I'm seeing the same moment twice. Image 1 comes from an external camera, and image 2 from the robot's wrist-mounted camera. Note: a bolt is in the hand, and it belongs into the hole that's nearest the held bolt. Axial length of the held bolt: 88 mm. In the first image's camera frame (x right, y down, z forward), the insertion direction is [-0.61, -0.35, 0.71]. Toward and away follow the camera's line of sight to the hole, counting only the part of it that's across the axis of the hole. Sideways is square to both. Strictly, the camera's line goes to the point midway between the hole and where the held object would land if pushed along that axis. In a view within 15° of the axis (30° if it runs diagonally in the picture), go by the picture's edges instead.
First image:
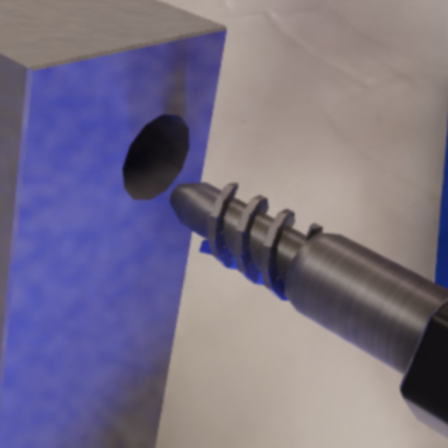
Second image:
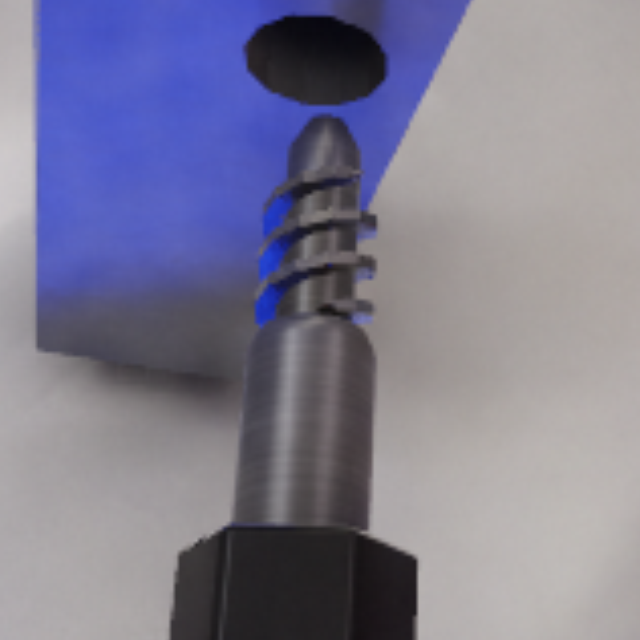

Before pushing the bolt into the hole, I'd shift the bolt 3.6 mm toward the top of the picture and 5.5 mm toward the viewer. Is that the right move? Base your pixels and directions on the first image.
Yes. It's already straight, so go ahead.
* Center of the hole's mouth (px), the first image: [156, 157]
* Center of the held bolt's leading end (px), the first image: [177, 194]
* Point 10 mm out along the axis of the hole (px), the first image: [203, 182]
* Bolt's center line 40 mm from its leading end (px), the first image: [396, 315]
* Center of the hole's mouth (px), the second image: [316, 62]
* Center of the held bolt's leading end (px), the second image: [327, 123]
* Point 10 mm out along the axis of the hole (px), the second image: [308, 141]
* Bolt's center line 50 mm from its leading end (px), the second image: [297, 579]
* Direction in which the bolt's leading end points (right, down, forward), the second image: [0.02, -0.91, 0.42]
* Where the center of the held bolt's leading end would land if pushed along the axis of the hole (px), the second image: [329, 99]
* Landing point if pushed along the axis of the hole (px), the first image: [163, 186]

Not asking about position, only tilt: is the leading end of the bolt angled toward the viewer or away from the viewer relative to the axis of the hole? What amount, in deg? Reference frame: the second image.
Toward, 1°
